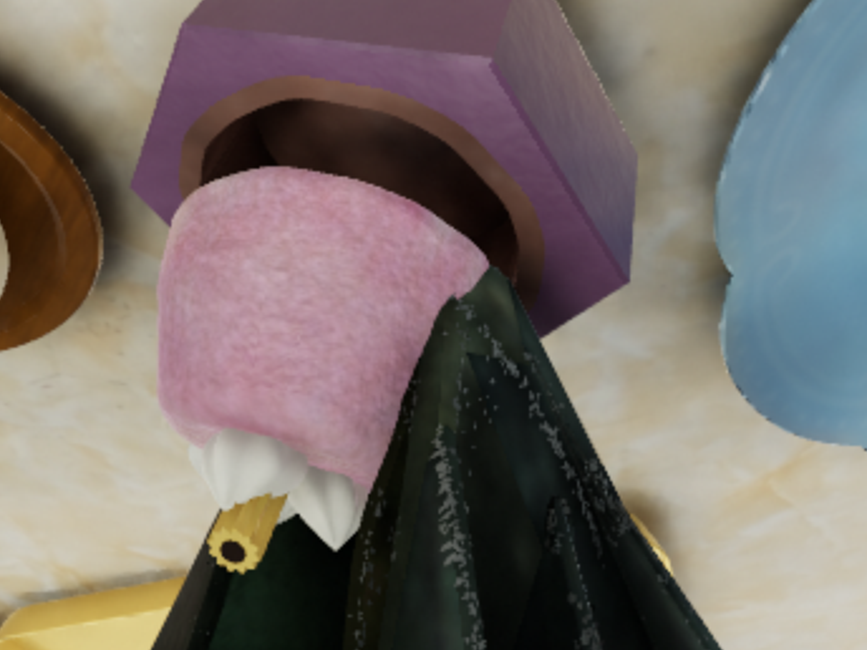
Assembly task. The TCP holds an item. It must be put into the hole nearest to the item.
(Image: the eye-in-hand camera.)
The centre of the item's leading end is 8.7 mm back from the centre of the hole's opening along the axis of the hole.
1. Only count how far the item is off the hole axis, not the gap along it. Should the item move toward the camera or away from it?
away
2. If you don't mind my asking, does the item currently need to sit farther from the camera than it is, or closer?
farther
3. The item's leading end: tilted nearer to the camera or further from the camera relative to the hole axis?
nearer
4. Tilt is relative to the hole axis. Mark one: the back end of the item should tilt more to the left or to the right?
left
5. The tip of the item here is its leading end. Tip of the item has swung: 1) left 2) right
1
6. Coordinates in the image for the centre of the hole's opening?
(352,232)
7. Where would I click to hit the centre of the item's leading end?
(338,258)
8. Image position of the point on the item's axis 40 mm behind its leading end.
(265,514)
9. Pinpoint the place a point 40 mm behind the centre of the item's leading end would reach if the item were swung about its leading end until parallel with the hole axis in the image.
(237,492)
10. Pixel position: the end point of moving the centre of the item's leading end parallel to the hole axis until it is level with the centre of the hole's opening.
(354,221)
